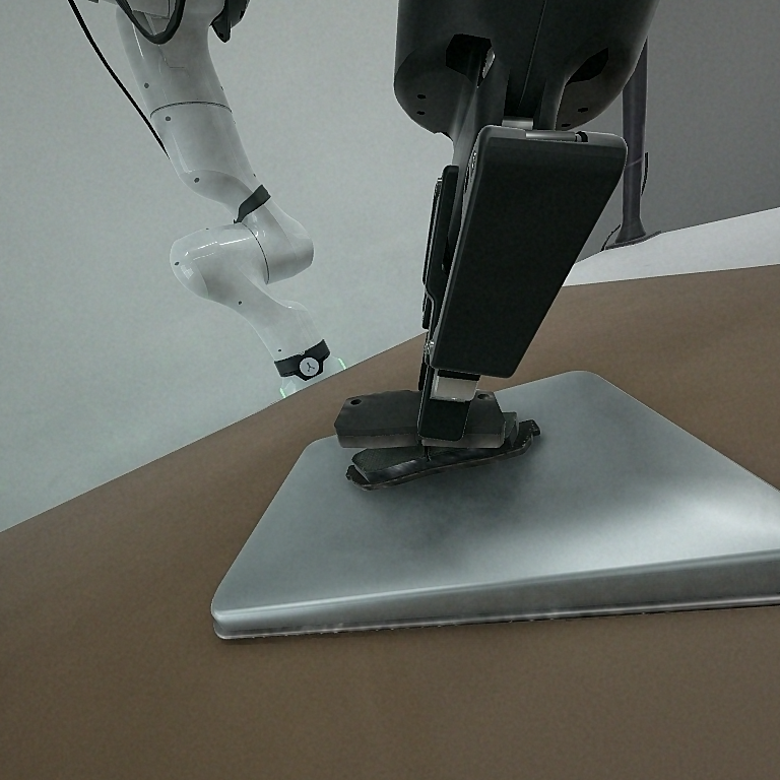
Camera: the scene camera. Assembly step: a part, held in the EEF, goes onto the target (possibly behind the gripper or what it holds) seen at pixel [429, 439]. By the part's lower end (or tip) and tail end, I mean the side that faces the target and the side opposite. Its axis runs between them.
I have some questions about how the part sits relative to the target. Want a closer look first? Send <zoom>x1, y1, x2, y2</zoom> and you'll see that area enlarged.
<zoom>260, 300, 570, 610</zoom>
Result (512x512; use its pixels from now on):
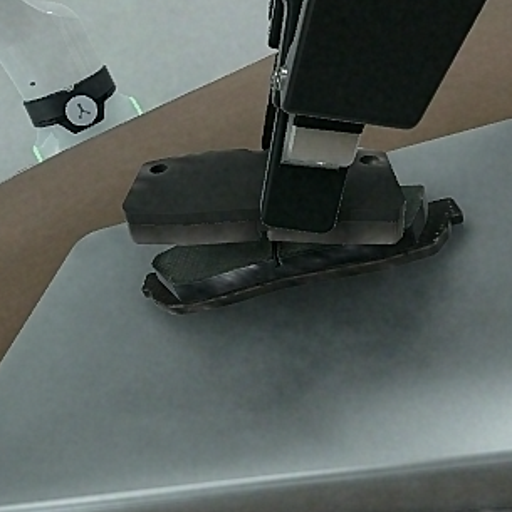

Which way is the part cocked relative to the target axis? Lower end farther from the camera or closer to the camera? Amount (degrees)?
Farther, 6°

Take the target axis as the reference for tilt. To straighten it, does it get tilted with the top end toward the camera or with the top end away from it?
Top away

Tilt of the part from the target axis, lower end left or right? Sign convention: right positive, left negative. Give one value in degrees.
-13

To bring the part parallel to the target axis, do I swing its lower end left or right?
Right

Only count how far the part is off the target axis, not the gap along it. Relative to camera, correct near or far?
Far

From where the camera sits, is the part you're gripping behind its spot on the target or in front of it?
In front

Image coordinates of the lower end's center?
(260, 220)

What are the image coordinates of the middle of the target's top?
(280, 229)

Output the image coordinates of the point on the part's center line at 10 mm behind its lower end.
(257, 196)

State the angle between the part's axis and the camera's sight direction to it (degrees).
53°

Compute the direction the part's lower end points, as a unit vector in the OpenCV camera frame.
[0.13, 0.88, 0.45]

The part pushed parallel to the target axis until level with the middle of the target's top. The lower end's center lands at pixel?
(270, 247)

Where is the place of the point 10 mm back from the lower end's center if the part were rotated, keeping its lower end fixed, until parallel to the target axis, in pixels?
(250, 196)
